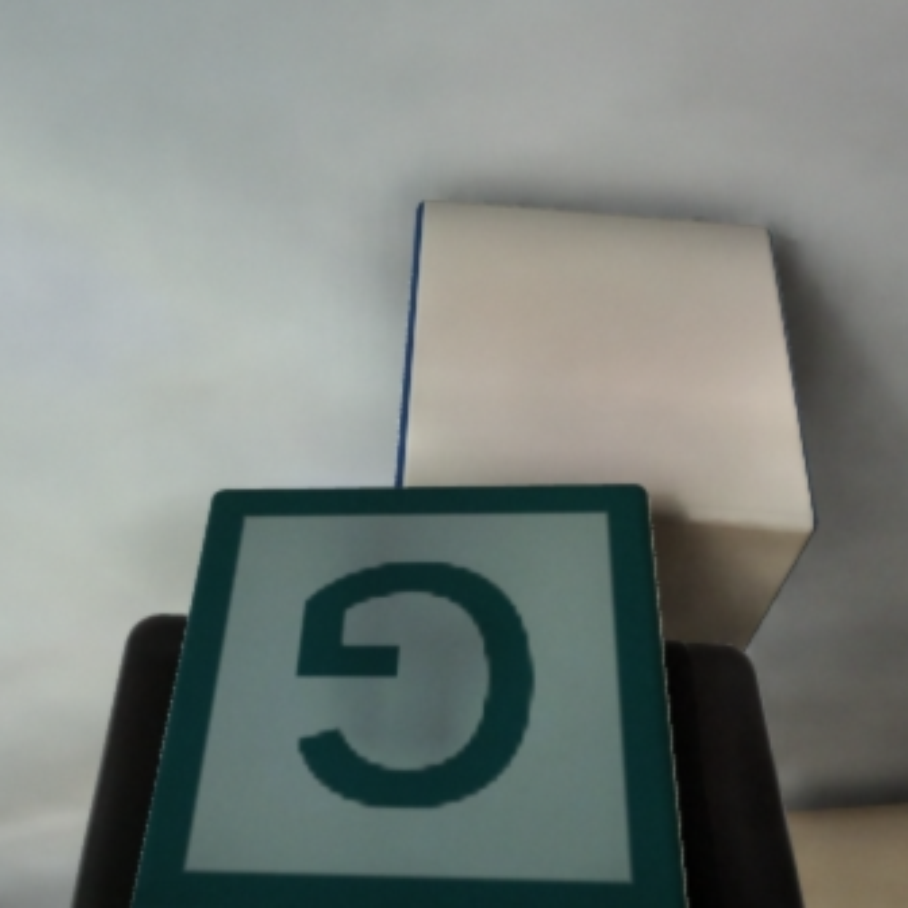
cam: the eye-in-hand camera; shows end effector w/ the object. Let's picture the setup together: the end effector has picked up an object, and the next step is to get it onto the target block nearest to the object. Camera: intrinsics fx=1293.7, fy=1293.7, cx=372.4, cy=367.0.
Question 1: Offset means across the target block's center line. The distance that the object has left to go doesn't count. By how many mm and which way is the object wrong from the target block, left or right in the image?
10.3 mm left
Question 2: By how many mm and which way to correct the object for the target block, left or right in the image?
10.3 mm right
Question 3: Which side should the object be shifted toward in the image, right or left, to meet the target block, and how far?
Right, 10.3 mm
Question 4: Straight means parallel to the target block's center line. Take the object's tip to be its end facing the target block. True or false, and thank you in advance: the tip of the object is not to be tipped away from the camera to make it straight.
True
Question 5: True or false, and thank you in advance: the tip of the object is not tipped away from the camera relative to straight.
False
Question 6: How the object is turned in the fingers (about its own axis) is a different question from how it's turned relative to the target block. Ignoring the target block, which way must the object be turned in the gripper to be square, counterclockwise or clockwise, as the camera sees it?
It must be turned clockwise in the gripper.
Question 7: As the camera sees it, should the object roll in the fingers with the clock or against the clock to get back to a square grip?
with the clock
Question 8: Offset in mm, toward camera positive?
4.1 mm
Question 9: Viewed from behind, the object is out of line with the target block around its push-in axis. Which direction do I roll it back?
Clockwise
